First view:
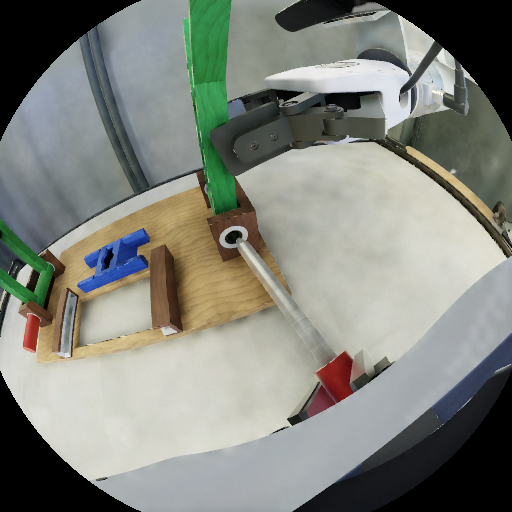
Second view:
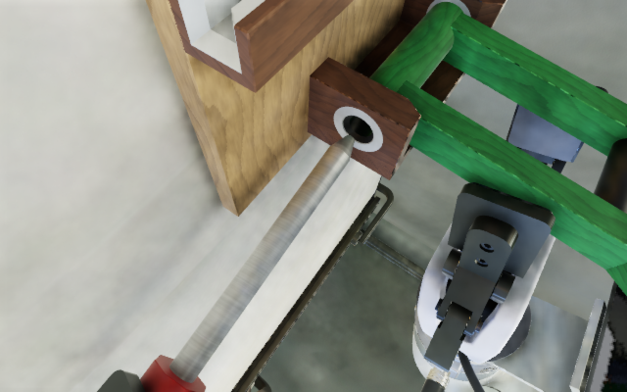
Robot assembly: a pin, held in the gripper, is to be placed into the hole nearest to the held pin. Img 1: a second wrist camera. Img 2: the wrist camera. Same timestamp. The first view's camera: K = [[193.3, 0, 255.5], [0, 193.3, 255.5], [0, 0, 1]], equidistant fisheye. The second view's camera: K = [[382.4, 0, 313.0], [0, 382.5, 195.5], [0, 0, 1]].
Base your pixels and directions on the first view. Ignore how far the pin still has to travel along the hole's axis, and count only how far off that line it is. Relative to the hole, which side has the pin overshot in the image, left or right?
Right
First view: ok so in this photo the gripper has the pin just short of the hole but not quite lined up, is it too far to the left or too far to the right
too far to the right
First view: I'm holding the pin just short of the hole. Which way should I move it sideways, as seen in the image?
Left.
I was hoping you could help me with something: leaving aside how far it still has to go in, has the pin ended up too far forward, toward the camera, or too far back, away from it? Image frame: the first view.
back
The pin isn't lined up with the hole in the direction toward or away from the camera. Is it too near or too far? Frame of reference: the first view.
Too far
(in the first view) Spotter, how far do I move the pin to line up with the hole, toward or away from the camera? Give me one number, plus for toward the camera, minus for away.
+1 mm
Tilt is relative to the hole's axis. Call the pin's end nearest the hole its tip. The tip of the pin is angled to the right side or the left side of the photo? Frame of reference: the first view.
It is angled to the left side.
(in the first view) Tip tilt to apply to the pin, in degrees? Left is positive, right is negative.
-10°
